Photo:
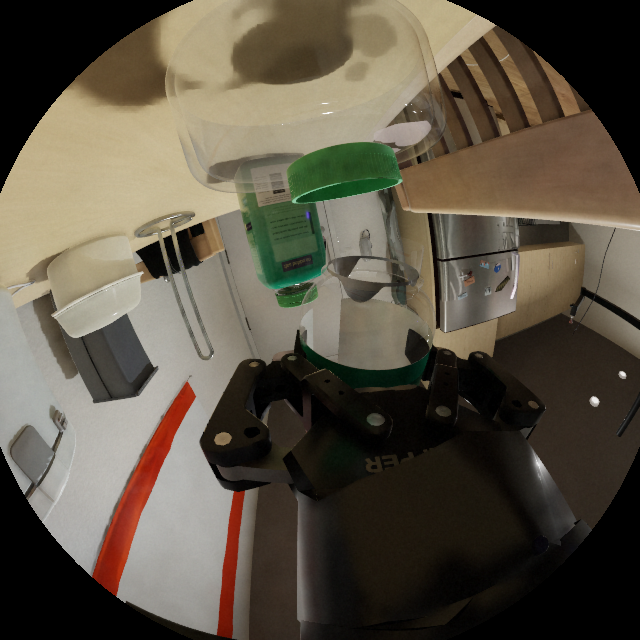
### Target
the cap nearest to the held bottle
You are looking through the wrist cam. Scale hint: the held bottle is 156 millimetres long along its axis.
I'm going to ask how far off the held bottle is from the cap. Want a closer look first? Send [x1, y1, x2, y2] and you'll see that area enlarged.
[230, 110, 610, 490]
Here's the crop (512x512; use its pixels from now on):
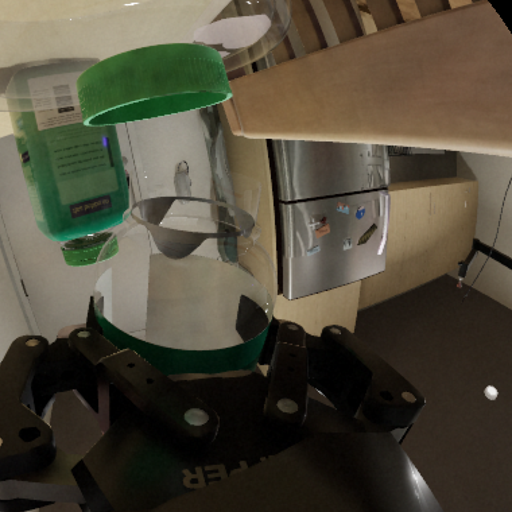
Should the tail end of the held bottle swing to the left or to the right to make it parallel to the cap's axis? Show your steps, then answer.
Leading end at (195, 175)
50 mm back along its center line: (185, 289)
If it were straight, that would be at (211, 293)
The difference has a component of 25.8 px to the left
At about 2.29 px/mm, that's 25.8 / 2.29 = 11.3 mm
Its tail end leans asin(11.3 / 50) = 13° that way, so its leading end points to the right
=> right
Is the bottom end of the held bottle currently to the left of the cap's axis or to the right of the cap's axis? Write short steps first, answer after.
Leading end at (195, 175), cap at (157, 107)
Gap along the axis ≈ 28.8 mm
Pushed straight in, it lands at (181, 101)
Its miss has a component of 25.2 px to the right
Scale that way ≈ 2.61 px/mm
Offset = 25.2 / 2.61 = 9.7 mm
=> right
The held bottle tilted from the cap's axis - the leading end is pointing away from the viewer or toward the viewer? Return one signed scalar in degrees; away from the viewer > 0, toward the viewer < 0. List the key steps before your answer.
If it were straight, the held bottle would be seen about 95° from end-on
It's seen about 99° from end-on
Its tail end leans 99 - 95 = 4° away from the viewer, so its leading end points toward the viewer
=> -4
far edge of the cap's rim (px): (161, 114)
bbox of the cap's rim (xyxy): [87, 91, 227, 123]
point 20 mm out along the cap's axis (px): (167, 155)
